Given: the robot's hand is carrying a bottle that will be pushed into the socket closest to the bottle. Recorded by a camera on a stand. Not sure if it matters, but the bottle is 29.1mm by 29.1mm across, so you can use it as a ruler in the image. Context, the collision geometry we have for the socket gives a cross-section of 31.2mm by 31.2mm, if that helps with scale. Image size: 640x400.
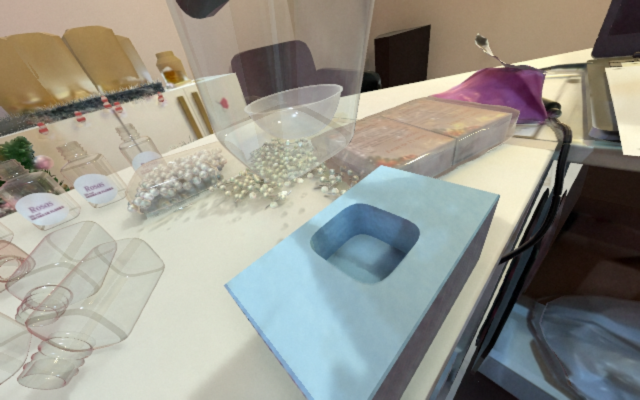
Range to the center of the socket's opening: 8.2 cm
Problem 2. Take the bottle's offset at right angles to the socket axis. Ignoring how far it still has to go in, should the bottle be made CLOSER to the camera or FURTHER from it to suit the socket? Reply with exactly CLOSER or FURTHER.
CLOSER
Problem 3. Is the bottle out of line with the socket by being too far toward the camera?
No
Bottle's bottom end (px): [286, 141]
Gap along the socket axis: 37.6 mm
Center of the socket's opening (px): [363, 235]
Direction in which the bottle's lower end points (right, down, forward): [-0.03, 0.65, 0.76]
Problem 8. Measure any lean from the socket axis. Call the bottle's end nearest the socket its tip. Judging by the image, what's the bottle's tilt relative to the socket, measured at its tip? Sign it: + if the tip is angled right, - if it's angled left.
-10°
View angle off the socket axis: 45°
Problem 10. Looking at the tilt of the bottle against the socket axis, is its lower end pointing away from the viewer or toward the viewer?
Away
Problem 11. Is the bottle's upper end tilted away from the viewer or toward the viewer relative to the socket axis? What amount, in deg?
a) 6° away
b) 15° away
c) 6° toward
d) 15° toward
d
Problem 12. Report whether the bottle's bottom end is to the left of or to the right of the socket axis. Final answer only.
Left
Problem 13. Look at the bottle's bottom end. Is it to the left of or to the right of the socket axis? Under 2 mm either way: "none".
Left
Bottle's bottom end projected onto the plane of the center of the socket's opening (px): [313, 240]
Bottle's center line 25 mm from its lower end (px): [274, 26]
